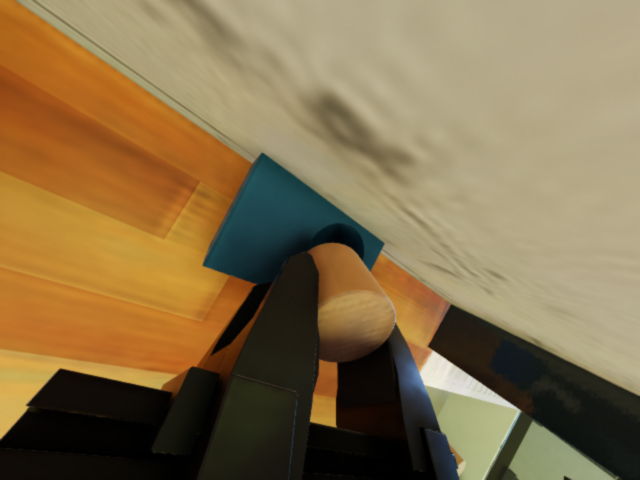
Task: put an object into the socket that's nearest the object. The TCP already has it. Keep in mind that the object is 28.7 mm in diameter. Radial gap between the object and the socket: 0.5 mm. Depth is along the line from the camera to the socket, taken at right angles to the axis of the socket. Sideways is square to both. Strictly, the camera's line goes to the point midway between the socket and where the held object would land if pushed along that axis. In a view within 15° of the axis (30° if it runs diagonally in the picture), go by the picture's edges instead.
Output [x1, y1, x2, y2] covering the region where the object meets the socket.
[230, 180, 410, 360]
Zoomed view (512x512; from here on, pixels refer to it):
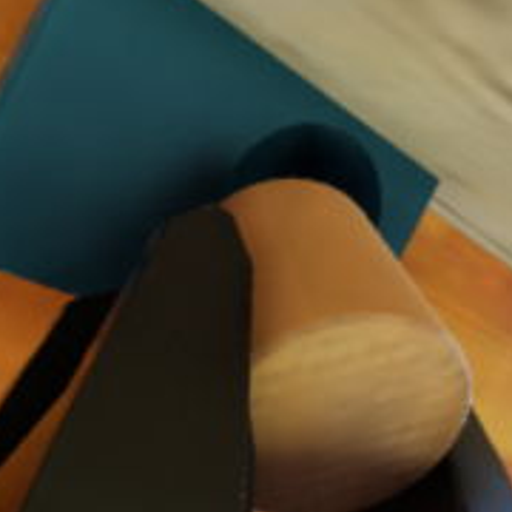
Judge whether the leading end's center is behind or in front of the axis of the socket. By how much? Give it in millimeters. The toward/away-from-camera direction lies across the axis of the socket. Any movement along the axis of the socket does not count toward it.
in front, 2.5 mm
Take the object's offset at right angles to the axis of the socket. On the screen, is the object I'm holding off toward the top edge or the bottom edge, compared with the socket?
bottom
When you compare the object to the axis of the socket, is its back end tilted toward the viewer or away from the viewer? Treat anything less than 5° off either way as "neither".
neither
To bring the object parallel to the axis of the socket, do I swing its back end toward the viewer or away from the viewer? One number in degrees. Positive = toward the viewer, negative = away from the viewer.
-3
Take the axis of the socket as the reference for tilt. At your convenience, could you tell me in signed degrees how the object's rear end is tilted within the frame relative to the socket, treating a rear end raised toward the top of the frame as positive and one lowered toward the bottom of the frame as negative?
-18°
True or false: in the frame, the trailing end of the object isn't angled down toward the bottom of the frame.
False
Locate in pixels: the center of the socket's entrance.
(304, 216)
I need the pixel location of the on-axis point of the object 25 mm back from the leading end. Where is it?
(331, 397)
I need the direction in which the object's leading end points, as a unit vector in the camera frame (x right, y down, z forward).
[-0.18, -0.42, 0.89]
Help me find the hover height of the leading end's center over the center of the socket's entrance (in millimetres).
5.4 mm
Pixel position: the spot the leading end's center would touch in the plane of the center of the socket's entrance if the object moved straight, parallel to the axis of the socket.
(264, 252)
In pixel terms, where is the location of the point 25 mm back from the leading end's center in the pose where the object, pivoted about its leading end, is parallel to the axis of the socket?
(384, 346)
